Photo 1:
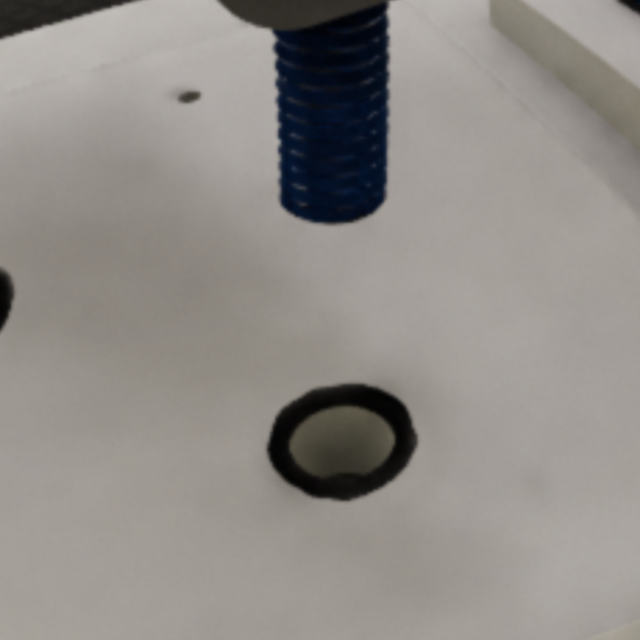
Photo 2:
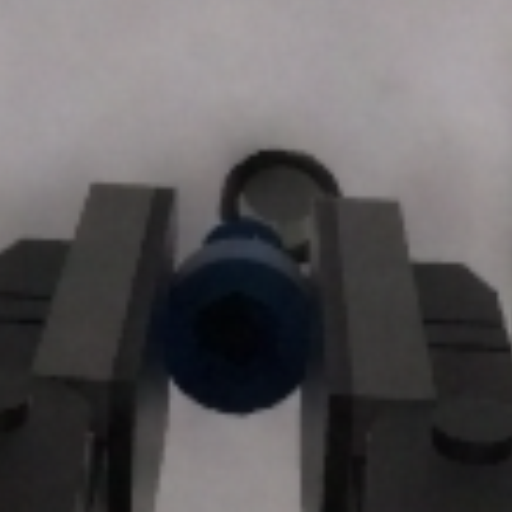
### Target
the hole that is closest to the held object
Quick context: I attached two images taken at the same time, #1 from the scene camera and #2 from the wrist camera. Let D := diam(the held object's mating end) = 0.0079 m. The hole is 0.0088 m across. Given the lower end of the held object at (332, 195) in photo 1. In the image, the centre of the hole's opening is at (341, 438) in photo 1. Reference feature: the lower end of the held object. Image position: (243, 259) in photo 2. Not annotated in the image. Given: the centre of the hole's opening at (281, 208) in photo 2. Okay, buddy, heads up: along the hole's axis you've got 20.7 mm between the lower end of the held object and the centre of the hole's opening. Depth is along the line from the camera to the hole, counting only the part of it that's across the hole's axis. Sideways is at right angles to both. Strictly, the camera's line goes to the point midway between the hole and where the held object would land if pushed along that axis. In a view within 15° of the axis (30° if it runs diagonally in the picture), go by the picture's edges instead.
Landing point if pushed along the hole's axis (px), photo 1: (349, 407)
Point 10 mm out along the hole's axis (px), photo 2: (279, 240)
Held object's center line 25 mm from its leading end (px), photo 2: (238, 328)

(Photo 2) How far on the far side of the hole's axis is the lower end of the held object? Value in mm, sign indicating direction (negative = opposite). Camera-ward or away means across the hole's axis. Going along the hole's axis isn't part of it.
-1.5

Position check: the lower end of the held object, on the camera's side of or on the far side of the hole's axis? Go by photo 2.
Camera's side
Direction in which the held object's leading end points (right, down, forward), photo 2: [0.03, -0.06, 1.00]
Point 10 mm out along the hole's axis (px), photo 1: (336, 344)

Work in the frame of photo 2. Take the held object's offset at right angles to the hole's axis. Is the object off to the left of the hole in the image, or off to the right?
It's off to the left.

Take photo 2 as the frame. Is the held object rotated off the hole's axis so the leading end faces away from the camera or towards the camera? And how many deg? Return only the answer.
Away, 7°

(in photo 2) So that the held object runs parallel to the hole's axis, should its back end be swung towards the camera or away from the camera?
Away
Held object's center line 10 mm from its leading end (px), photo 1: (332, 65)
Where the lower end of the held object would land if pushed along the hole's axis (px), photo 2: (250, 192)

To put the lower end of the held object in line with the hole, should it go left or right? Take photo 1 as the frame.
Left
